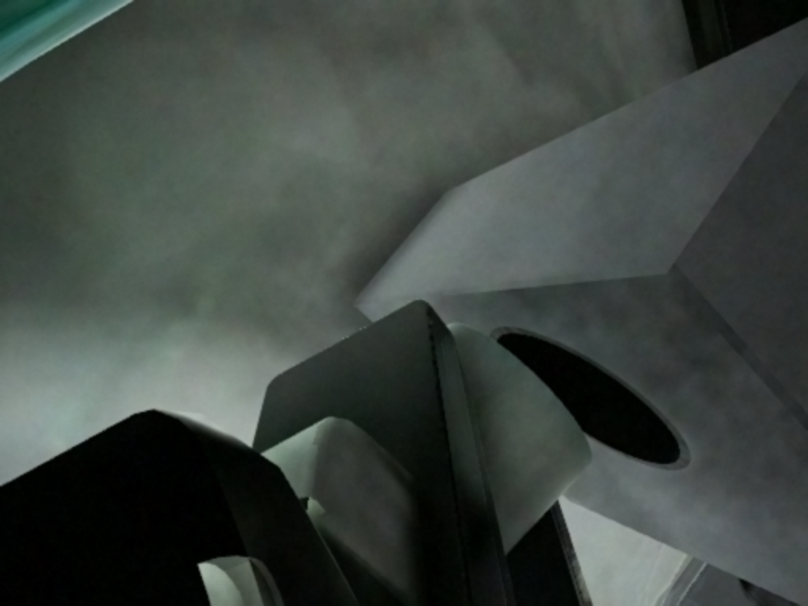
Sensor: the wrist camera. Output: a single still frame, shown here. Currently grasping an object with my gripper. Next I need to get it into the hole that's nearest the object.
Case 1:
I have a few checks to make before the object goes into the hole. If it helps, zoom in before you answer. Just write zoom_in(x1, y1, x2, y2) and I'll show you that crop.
zoom_in(260, 140, 680, 560)
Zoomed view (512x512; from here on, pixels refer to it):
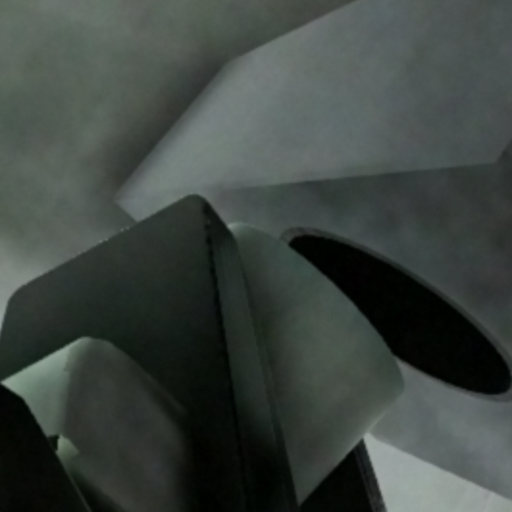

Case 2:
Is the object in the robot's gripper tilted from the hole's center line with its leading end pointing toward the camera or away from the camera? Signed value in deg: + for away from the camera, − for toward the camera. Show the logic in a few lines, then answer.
If it were straight, the object would be seen about 76° from end-on
It's seen about 75° from end-on
Its back end leans 76 - 75 = 1° toward the camera, so its leading end points away from the camera
Answer: 1

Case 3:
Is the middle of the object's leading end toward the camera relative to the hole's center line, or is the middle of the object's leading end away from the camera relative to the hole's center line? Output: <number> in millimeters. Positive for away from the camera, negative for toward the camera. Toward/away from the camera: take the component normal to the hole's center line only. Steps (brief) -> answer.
Leading end at (310, 308), hole at (391, 315)
Gap along the axis ≈ 4.3 mm
Pushed straight in, it lands at (335, 274)
Its miss has a component of 2.3 px toward the camera
Scale that way ≈ 3.03 px/mm
Offset = 2.3 / 3.03 = 0.8 mm
Answer: -0.8

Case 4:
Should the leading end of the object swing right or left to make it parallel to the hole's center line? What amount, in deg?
left, 8 degrees
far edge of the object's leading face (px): (298, 333)
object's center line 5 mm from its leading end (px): (275, 344)
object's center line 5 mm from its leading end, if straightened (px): (281, 349)
